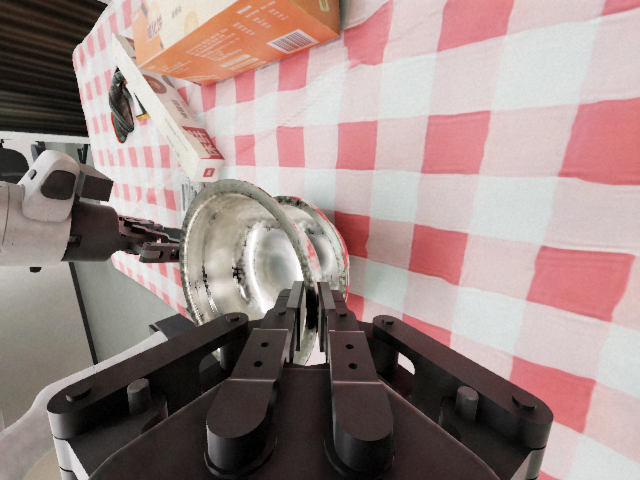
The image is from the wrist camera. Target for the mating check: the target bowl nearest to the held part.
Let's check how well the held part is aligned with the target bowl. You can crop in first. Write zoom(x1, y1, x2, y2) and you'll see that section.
zoom(180, 60, 520, 400)
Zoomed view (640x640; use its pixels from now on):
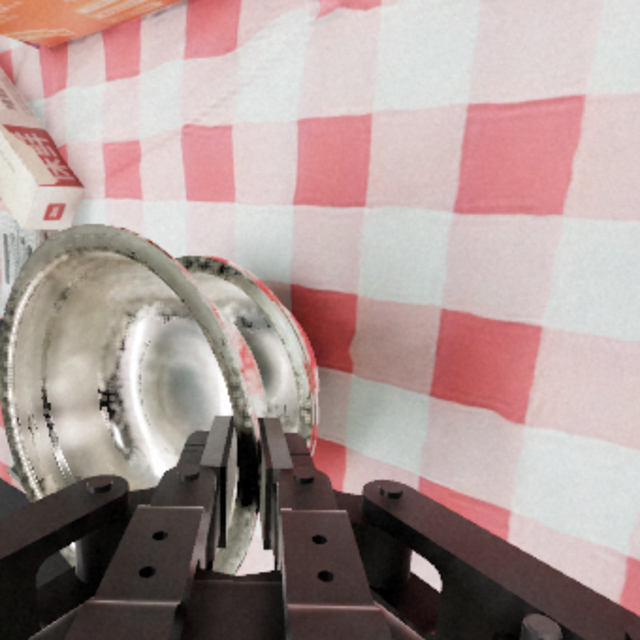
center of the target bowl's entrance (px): (203, 387)
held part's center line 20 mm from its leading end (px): (153, 406)
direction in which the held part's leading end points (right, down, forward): [0.58, -0.14, 0.80]
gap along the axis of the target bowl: 36.2 mm
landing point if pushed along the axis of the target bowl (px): (247, 372)

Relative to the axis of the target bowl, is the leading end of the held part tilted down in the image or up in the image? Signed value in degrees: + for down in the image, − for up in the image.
+2

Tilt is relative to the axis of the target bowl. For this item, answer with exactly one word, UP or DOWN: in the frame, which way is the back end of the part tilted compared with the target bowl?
UP

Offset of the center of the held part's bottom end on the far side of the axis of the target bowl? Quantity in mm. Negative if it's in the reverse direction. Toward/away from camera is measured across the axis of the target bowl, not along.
-32.8

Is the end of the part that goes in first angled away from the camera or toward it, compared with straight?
away

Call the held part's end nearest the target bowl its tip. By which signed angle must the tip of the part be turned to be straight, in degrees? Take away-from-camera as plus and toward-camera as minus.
-5°
